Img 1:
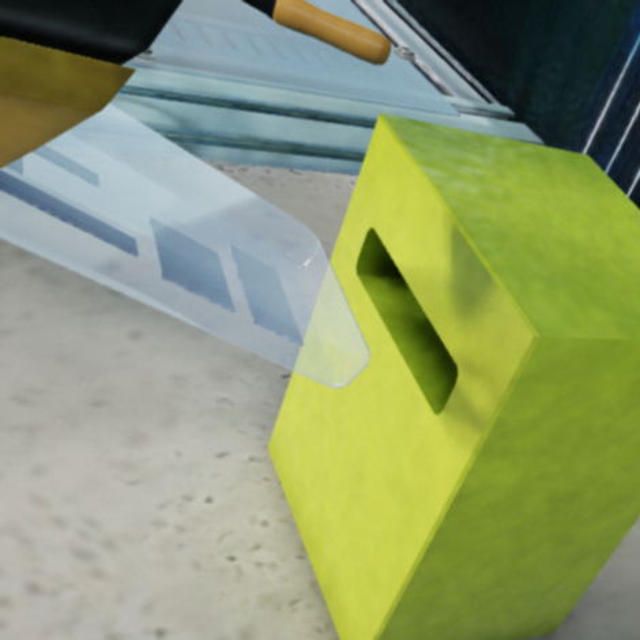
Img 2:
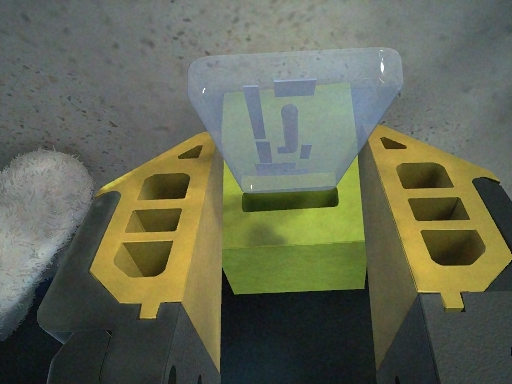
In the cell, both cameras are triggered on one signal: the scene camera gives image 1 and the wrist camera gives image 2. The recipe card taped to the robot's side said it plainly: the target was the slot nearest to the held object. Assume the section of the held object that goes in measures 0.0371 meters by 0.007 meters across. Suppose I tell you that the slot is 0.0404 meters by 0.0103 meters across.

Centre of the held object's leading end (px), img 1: (334, 309)
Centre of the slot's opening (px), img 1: (402, 315)
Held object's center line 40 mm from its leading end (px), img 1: (97, 180)
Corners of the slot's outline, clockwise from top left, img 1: (370, 222), (461, 372), (437, 420), (353, 269)
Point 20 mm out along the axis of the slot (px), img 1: (288, 310)
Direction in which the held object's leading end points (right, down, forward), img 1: [0.59, 0.34, 0.74]
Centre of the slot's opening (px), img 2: (289, 199)
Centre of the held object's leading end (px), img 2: (288, 183)
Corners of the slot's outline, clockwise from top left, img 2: (242, 191), (337, 185), (339, 206), (241, 212)
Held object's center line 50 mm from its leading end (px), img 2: (289, 158)
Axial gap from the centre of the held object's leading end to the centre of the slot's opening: 12.2 mm
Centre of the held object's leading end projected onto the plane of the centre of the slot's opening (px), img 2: (290, 199)
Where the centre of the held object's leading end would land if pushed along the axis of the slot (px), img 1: (401, 312)

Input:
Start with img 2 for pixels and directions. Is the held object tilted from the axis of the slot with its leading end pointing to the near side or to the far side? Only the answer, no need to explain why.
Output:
Far side

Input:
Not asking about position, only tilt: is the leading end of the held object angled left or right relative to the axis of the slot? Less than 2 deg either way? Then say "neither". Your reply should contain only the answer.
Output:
neither

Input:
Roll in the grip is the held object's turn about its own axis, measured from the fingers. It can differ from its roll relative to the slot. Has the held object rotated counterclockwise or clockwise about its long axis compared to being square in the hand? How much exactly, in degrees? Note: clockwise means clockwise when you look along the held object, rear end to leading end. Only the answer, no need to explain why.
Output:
Counterclockwise, 0.7 deg

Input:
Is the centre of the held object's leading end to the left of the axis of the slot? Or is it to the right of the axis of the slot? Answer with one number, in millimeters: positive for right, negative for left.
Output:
+0.4
